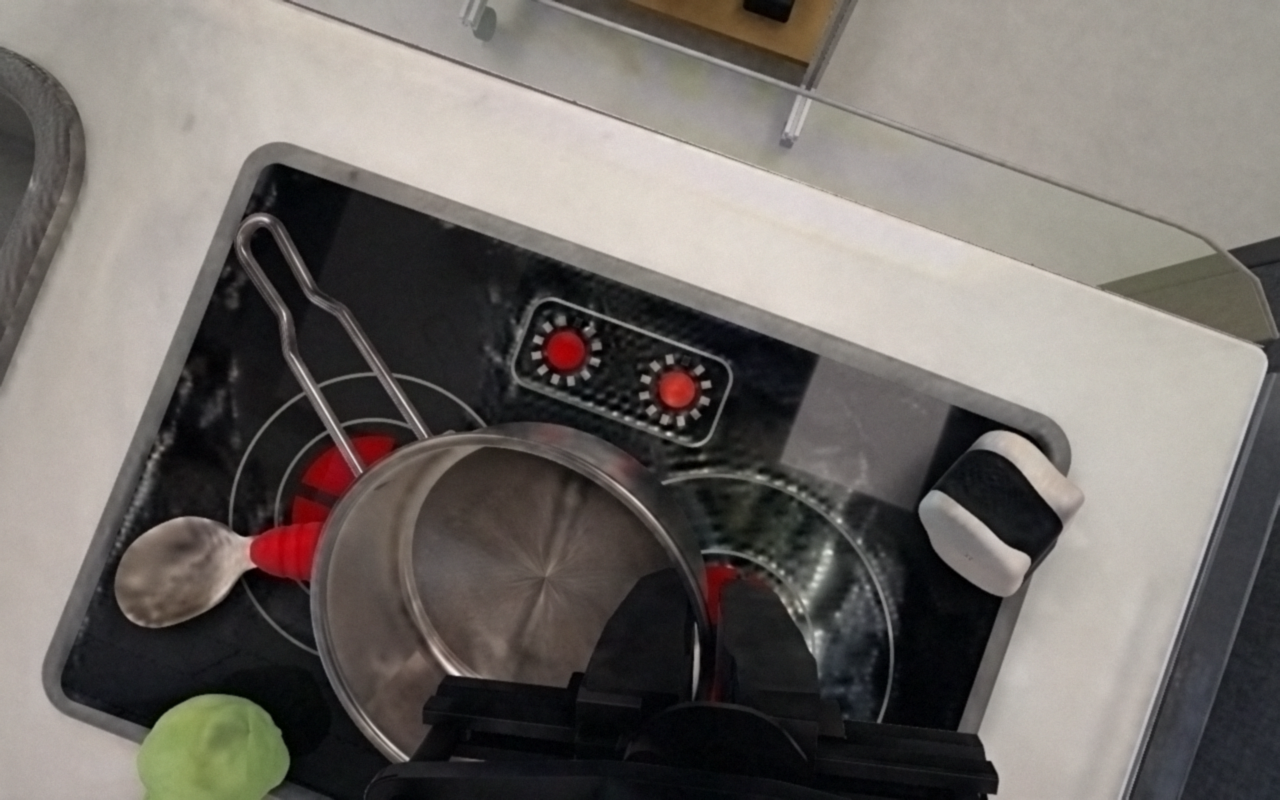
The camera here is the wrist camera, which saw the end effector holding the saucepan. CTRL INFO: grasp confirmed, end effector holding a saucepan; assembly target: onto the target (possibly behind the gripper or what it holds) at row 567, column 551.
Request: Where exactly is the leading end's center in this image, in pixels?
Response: [546, 576]

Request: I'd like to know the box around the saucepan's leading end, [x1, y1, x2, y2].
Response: [401, 423, 703, 714]

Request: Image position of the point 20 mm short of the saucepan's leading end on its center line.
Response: [519, 615]

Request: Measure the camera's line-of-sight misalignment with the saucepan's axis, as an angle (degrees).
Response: 34

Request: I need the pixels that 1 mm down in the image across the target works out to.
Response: 3.2

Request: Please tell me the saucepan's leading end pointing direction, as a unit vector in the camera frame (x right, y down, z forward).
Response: [0.19, -0.22, 0.96]

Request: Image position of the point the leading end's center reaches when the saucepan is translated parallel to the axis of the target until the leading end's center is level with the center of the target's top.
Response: [559, 558]

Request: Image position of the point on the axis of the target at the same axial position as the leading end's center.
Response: [537, 585]

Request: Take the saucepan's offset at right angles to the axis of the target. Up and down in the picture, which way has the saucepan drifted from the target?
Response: Up

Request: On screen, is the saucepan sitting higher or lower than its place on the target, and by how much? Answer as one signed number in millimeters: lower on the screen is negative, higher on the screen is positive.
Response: +2.5 mm

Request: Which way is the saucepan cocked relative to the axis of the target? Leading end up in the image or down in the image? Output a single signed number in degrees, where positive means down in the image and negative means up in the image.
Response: -16

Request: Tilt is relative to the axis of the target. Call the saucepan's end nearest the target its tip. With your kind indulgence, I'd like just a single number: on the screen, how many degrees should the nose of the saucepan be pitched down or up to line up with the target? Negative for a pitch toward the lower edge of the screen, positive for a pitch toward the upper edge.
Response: -16°

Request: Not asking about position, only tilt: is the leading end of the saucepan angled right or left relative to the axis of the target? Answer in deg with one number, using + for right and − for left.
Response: 10

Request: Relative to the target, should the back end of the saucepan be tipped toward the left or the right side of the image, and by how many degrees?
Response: Toward the right side, 10 degrees

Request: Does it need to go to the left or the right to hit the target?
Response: left

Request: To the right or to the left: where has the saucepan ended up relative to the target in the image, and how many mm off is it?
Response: To the right, 2.3 mm
